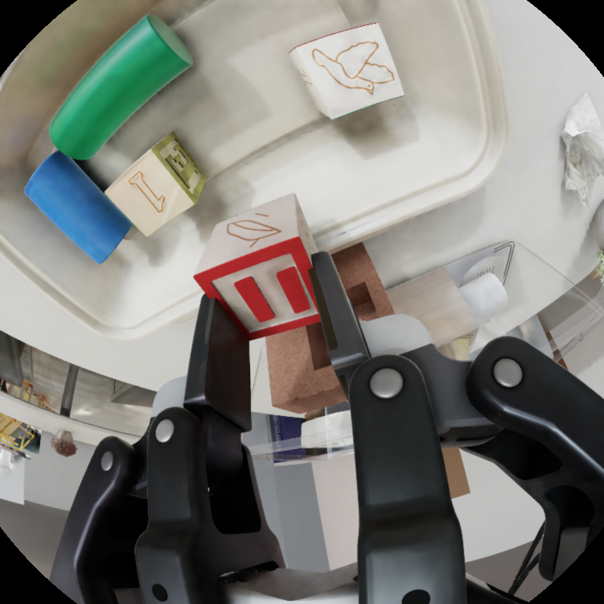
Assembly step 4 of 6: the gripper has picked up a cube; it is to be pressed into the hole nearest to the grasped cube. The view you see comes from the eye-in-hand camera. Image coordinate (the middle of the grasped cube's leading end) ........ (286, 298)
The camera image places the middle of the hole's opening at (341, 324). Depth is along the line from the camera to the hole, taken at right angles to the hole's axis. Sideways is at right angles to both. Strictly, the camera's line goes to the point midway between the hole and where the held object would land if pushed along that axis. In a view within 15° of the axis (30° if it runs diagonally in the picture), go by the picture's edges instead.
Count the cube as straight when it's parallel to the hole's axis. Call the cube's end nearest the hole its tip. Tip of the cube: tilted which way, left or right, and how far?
13° to the left
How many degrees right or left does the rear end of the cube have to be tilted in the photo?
13° left.
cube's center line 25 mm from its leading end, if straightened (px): (242, 255)
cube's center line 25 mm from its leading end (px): (254, 241)
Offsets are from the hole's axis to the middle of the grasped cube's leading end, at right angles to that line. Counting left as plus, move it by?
-9 mm
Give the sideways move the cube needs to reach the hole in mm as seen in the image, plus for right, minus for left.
+9 mm
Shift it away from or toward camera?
Away
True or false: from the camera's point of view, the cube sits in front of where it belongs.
True
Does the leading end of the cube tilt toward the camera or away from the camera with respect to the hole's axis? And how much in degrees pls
toward, 5°
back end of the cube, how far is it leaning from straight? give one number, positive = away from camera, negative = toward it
+5°
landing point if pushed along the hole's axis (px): (328, 338)
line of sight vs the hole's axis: 33°
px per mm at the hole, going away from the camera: 1.8
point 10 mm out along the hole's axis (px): (333, 314)
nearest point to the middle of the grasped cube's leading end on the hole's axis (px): (303, 279)
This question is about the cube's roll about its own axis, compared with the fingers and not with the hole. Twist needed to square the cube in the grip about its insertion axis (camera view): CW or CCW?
CCW
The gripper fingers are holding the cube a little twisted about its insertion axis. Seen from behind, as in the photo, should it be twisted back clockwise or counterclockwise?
Counterclockwise
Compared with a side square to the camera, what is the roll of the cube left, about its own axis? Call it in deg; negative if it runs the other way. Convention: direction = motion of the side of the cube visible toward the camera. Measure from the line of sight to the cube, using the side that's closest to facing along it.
19
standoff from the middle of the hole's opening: 3.8 cm
